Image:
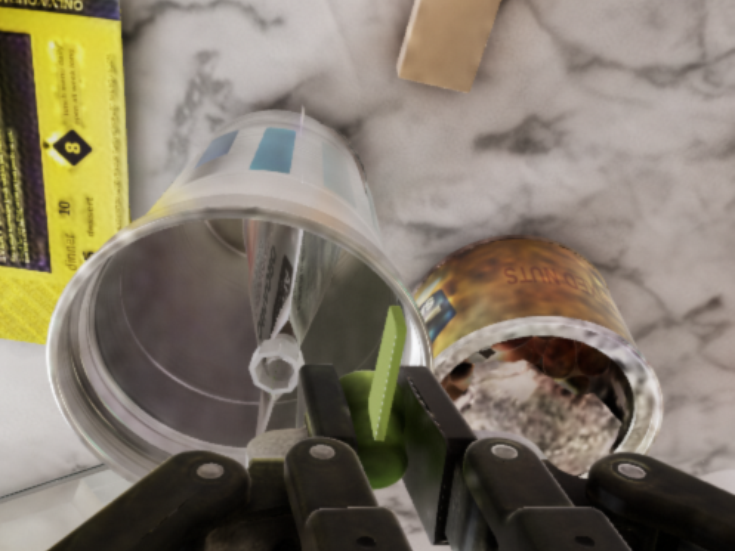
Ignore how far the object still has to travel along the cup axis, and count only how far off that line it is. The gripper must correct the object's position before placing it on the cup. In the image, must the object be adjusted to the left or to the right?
To the left
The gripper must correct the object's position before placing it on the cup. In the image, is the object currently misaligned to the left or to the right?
To the right
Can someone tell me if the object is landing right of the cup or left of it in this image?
It's landing right of it.
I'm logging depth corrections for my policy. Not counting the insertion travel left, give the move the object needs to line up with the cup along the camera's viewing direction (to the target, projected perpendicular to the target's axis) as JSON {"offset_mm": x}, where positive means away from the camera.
{"offset_mm": 15}
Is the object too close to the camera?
Yes.
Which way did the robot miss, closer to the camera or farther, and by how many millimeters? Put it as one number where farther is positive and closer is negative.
-15 mm
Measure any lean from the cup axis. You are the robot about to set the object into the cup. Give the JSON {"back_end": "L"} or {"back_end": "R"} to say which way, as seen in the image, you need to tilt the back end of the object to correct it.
{"back_end": "L"}
